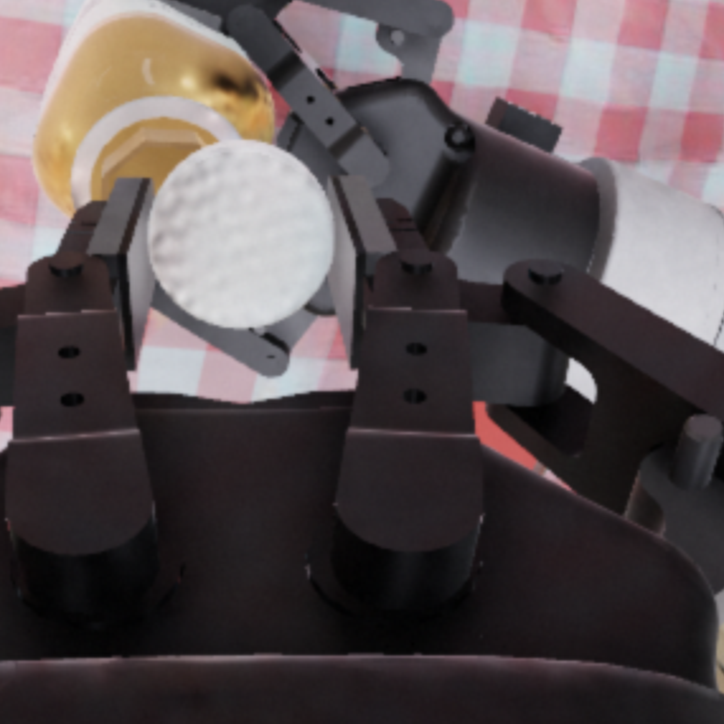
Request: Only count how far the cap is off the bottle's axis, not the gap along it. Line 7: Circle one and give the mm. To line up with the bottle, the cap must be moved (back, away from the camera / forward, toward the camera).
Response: Forward, toward the camera, 3.7 mm
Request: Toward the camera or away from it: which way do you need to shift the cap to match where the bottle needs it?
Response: Toward
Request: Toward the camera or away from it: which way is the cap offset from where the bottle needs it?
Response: Away
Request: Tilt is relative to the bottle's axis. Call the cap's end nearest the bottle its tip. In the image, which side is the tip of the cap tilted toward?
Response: Right
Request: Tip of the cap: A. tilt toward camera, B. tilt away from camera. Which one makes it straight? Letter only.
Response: A
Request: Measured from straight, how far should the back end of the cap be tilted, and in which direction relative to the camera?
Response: 15°, away from the camera
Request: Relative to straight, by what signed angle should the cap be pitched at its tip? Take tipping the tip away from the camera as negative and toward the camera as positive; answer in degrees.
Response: +15°
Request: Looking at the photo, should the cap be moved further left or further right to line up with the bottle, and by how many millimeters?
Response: Further left, 13.4 mm
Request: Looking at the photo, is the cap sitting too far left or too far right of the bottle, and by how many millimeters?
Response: Too far right, 13.4 mm
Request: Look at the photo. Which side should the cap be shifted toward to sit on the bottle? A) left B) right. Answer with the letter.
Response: A
